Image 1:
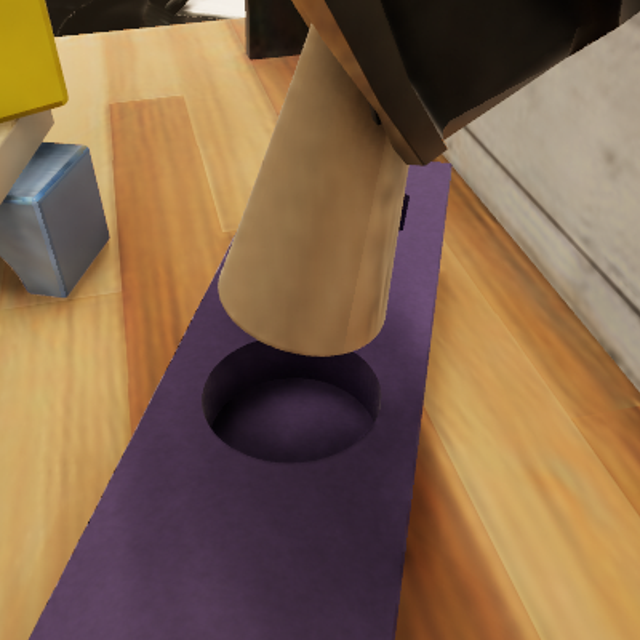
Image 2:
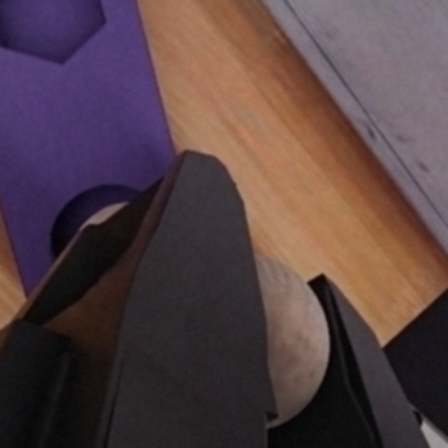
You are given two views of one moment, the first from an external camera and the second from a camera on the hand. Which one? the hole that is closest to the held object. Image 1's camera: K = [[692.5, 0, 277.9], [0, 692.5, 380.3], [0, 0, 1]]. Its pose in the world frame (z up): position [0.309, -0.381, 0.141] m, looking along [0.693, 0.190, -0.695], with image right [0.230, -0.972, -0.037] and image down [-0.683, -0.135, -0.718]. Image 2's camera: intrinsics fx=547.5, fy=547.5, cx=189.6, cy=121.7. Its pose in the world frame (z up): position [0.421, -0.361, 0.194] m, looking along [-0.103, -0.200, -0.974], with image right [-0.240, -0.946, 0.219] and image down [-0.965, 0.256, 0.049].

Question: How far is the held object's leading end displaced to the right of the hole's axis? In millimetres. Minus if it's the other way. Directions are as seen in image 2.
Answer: 1.8
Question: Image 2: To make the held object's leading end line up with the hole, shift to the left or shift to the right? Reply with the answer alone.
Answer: Left
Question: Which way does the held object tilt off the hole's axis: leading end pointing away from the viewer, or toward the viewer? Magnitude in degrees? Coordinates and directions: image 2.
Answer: 1° away
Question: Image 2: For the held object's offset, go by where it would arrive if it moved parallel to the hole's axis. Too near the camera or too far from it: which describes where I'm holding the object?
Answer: Too near the camera.
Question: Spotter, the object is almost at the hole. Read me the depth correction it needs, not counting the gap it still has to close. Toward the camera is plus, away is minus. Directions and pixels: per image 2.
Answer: -0.7 mm
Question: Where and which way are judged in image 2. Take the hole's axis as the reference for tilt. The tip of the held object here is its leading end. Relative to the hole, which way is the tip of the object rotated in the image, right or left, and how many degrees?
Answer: Left, 12 degrees
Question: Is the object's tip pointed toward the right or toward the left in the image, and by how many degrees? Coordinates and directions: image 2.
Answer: Toward the left, 12°
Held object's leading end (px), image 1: [301, 300]
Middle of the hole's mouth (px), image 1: [291, 393]
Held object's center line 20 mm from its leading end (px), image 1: [335, 172]
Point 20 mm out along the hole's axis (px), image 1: [287, 291]
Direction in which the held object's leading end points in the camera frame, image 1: [-0.18, 0.70, 0.70]
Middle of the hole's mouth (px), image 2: [110, 243]
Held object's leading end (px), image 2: [124, 260]
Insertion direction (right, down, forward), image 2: [-0.22, -0.05, 0.97]
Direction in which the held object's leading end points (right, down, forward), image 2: [-0.41, 0.04, 0.91]
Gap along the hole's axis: 18.1 mm
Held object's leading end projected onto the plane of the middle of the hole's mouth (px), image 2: [116, 237]
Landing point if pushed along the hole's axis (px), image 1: [303, 391]
